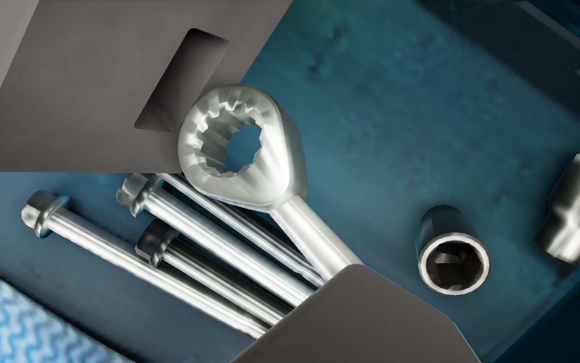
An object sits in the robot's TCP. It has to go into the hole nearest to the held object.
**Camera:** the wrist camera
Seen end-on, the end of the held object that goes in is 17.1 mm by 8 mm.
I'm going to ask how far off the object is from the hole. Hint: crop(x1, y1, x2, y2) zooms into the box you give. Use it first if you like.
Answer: crop(60, 0, 410, 350)
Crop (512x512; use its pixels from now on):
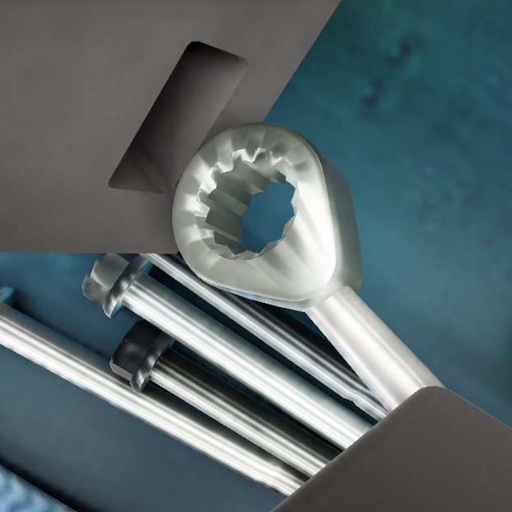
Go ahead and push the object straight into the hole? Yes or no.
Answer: No. Turn the object 16 degrees anticlockwise, as seen from its back end. Then push it straight in.
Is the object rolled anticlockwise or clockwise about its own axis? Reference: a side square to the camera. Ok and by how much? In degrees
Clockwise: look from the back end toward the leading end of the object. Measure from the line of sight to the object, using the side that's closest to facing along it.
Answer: anticlockwise, 9 degrees
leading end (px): [216, 161]
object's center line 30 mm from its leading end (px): [405, 368]
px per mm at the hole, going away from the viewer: 6.0
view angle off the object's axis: 55 degrees
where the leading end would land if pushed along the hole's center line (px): [180, 123]
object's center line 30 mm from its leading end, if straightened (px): [407, 367]
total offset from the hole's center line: 0 mm
